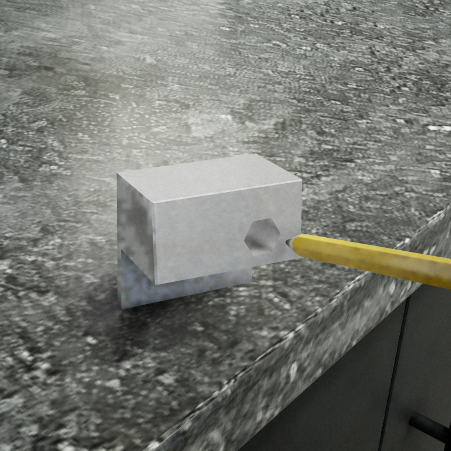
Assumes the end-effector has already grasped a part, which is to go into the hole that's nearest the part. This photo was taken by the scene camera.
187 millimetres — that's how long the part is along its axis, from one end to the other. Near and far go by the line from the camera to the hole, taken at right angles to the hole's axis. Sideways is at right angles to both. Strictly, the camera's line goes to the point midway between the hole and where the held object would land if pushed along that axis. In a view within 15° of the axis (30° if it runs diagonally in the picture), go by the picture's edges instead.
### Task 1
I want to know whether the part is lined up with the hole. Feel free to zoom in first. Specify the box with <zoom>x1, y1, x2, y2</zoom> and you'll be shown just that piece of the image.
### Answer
<zoom>200, 160, 330, 290</zoom>
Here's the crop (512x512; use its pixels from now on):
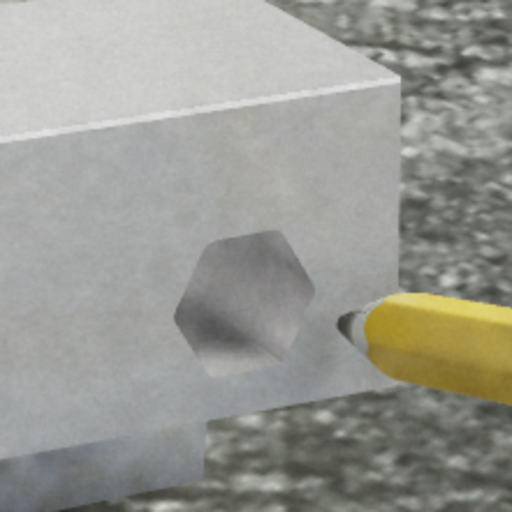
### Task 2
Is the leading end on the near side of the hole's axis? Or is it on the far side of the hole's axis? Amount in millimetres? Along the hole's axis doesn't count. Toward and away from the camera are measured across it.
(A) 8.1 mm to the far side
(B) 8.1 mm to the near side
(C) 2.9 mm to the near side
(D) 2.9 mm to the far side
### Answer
A
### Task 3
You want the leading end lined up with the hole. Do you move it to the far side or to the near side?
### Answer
Near side
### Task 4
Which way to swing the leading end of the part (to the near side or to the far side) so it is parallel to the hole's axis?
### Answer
Near side
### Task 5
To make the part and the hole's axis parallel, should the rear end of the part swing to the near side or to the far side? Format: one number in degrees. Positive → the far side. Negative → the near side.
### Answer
9
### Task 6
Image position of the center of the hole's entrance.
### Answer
(245, 303)
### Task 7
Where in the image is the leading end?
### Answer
(344, 323)
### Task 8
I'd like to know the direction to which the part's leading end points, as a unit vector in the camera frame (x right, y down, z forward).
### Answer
[-0.40, -0.07, 0.92]
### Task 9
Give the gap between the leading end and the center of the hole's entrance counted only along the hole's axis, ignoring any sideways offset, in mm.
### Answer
2.1 mm
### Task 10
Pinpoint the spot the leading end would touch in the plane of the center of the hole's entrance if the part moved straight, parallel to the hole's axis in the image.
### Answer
(333, 316)
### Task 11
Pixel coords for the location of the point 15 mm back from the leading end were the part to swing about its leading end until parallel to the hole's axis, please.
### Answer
(428, 382)
